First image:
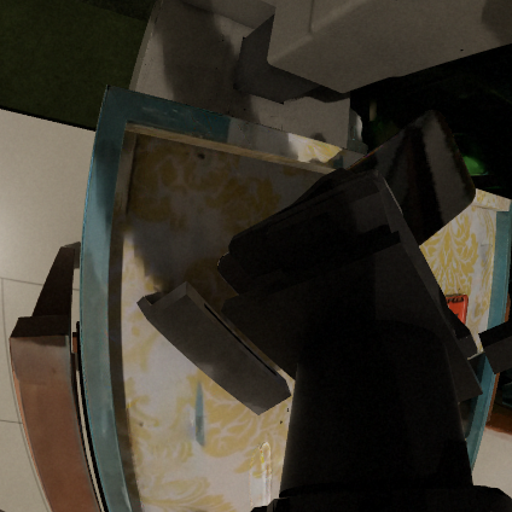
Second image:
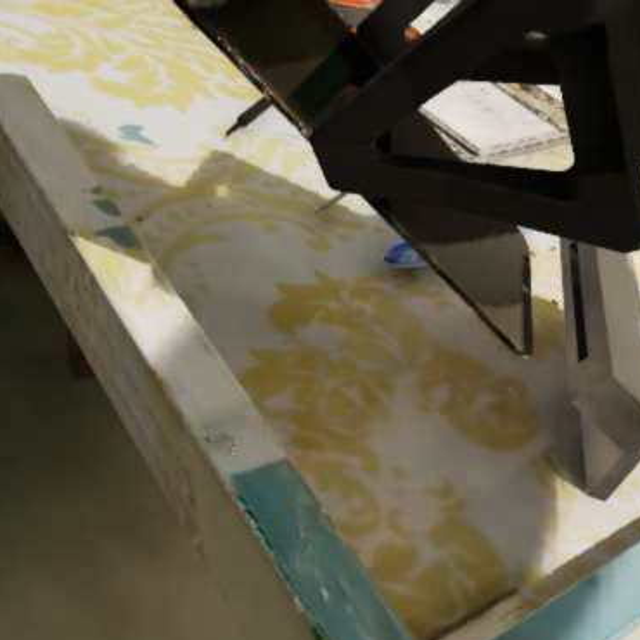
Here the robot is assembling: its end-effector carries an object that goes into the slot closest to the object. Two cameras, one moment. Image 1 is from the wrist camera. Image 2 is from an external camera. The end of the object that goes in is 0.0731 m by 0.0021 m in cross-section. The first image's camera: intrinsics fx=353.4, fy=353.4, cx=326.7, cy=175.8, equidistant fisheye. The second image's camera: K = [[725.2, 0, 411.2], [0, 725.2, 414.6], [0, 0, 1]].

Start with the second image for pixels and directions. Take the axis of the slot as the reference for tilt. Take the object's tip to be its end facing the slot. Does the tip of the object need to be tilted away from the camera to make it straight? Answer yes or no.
no
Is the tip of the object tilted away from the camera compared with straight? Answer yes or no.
yes
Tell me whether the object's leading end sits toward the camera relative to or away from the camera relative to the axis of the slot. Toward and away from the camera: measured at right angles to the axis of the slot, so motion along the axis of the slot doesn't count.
toward
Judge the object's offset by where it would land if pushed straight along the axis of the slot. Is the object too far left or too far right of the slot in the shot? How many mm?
Left, 12 mm
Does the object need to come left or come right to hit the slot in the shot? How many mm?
Right, 12 mm
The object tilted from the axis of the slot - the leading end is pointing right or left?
left
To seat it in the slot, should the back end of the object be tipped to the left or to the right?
left
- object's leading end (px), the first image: (249, 306)
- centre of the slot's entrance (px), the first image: (243, 344)
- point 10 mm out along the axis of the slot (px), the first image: (255, 335)
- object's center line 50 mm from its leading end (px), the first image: (316, 260)
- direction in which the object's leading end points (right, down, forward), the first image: [-0.81, 0.57, -0.10]
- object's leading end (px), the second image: (530, 299)
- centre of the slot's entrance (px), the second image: (577, 295)
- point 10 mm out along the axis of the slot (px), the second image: (560, 277)
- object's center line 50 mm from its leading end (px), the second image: (434, 192)
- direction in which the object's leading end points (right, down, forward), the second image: [0.66, 0.58, 0.47]
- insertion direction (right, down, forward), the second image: [0.71, 0.57, 0.42]
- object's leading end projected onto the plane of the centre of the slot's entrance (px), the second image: (563, 332)
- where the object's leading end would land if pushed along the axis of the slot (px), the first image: (225, 321)
